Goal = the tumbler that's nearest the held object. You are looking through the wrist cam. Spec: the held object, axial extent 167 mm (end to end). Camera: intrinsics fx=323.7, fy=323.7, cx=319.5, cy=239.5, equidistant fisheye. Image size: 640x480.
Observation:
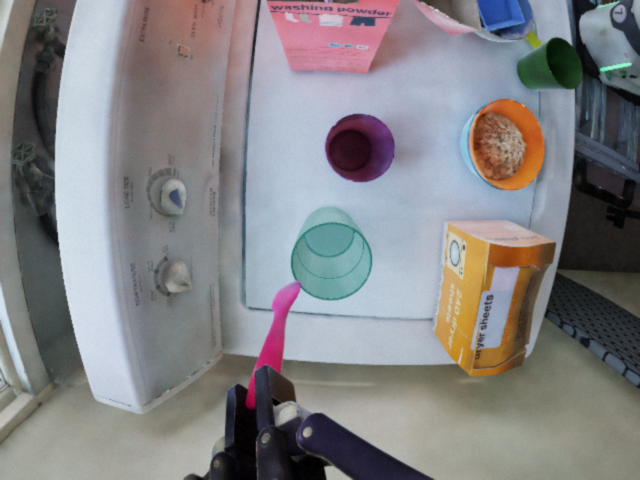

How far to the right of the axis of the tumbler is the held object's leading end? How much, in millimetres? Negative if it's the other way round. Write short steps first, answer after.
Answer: Leading end at (289, 284), tumbler at (331, 262)
Gap along the axis ≈ 11.4 mm
Pushed straight in, it lands at (290, 280)
Its miss has a component of 38.5 px to the left
Scale that way ≈ 1.06 px/mm
Offset = 38.5 / 1.06 = 36.3 mm
Answer: -36.3
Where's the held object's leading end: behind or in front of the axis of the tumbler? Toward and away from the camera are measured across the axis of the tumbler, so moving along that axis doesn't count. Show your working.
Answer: Leading end at (289, 284), tumbler at (331, 262)
Gap along the axis ≈ 11.4 mm
Pushed straight in, it lands at (290, 280)
Its miss has a component of 23.0 px away from the viewer
Scale that way ≈ 1.0 px/mm
Offset = 23.0 / 1.0 = 23.0 mm
Answer: Behind
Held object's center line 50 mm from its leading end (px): (283, 306)
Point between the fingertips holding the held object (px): (260, 386)
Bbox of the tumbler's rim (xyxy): [292, 224, 370, 298]
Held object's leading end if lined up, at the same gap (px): (331, 266)
